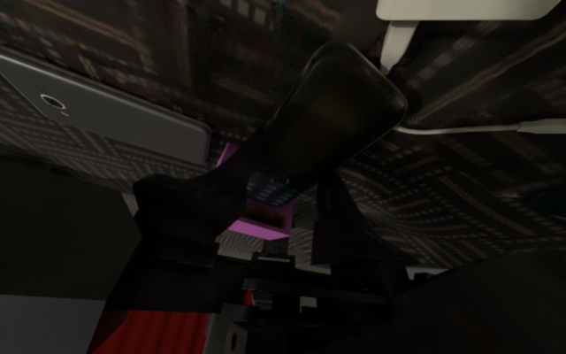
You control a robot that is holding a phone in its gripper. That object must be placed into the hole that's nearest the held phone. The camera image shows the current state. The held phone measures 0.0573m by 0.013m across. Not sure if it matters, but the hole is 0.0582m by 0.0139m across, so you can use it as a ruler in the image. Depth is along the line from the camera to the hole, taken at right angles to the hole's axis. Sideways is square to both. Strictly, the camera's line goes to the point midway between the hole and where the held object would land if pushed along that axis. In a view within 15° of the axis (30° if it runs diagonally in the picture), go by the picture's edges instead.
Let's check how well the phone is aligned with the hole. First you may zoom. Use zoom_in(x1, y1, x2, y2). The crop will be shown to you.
zoom_in(110, 0, 430, 320)
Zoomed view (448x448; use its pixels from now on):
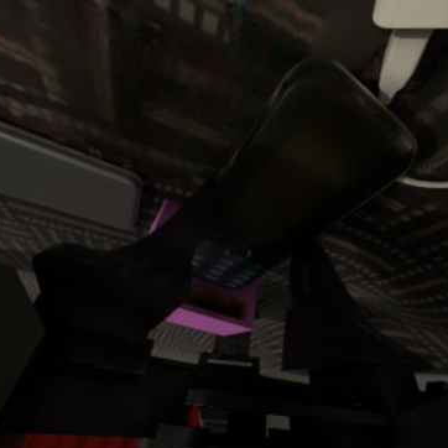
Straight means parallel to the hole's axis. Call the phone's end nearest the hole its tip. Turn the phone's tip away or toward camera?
away
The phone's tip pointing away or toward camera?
toward
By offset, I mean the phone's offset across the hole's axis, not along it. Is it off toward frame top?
Yes
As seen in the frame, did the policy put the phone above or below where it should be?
Above
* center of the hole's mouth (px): (208, 299)
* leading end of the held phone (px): (205, 275)
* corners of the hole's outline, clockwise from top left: (173, 277), (243, 302), (241, 319), (166, 297)
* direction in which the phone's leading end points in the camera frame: [-0.52, 0.50, 0.69]
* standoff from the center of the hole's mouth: 3.7 mm
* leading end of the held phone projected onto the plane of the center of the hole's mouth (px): (203, 276)
